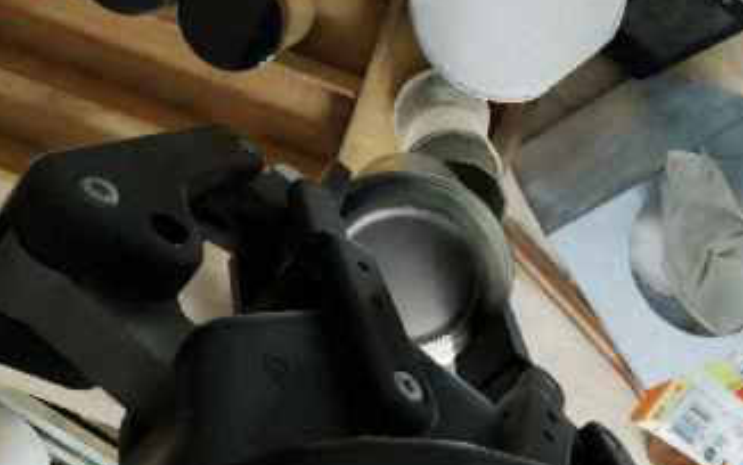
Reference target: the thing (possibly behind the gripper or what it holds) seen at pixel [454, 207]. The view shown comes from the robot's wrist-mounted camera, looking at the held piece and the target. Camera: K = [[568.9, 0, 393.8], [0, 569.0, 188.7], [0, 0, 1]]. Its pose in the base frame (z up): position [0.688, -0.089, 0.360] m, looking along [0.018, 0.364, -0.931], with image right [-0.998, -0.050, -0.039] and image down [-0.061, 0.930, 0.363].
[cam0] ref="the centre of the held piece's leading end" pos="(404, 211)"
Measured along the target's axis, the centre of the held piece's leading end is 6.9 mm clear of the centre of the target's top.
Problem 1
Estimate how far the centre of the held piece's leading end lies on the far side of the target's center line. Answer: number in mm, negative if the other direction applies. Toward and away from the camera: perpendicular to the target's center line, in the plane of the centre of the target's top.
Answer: -2

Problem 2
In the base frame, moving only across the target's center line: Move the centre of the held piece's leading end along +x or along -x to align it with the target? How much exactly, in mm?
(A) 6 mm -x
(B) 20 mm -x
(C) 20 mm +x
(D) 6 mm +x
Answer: B

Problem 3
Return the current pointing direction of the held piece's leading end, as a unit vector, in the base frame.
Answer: [0.00, 0.07, -1.00]

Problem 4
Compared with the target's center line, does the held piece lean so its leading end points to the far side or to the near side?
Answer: far side

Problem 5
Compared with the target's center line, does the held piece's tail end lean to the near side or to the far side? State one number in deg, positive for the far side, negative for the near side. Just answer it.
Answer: -4

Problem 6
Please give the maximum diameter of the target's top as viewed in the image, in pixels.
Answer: 105 px

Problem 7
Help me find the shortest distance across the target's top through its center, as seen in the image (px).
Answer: 96 px

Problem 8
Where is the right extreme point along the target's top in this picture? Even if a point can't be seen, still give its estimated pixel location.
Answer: (508, 205)

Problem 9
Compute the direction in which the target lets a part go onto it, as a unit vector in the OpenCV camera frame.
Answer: [0.04, -0.36, 0.93]

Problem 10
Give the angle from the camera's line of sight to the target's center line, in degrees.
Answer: 23 degrees

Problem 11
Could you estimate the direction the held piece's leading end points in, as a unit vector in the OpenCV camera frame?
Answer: [0.03, -0.30, 0.95]

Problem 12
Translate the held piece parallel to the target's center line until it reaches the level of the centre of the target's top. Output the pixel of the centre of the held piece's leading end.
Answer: (405, 204)
